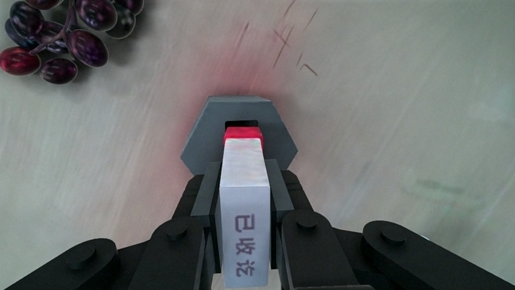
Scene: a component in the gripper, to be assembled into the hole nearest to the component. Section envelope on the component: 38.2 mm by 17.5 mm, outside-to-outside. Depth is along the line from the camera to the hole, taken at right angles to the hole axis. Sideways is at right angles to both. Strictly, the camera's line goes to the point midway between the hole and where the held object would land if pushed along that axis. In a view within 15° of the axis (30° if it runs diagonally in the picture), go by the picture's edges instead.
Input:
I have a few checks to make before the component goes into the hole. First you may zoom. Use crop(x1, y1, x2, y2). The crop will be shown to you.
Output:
crop(180, 60, 390, 270)
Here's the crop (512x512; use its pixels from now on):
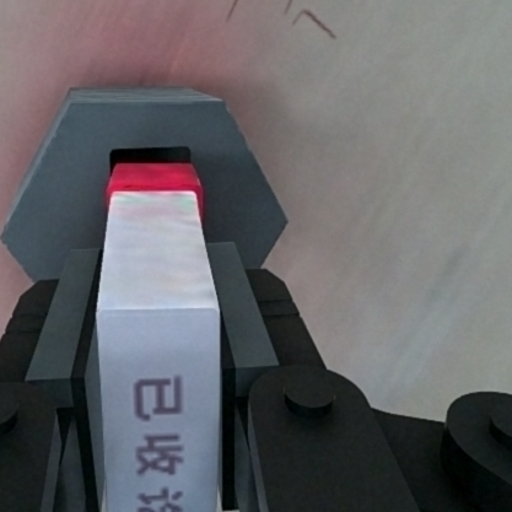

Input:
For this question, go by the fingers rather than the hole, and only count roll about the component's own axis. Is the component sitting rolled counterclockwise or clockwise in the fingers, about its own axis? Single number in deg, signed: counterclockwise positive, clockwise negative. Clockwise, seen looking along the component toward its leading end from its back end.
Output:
-2

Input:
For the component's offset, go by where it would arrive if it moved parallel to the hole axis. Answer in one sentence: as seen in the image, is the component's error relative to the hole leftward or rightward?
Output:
Its error is leftward.

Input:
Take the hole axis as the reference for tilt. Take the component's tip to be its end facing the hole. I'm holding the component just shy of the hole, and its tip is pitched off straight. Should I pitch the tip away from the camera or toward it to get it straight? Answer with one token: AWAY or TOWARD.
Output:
TOWARD

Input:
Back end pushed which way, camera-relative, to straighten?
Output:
Away from the camera.

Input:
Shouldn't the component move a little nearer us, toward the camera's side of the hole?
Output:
Yes

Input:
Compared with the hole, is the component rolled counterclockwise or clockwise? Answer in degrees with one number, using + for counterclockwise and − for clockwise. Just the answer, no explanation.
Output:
-1

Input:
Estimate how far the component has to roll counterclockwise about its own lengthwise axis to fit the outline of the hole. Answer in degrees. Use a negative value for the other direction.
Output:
1

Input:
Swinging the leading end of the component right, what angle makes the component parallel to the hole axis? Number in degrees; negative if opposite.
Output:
-7

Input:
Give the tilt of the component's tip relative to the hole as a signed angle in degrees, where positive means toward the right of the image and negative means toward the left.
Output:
+7°
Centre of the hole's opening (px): (152, 230)
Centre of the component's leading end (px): (154, 245)
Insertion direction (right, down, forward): [-0.20, -0.27, 0.94]
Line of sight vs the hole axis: 20°
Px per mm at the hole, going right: 4.3
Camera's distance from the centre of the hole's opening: 13.0 cm
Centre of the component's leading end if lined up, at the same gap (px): (155, 237)
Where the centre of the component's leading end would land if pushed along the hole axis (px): (151, 238)
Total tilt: 8°
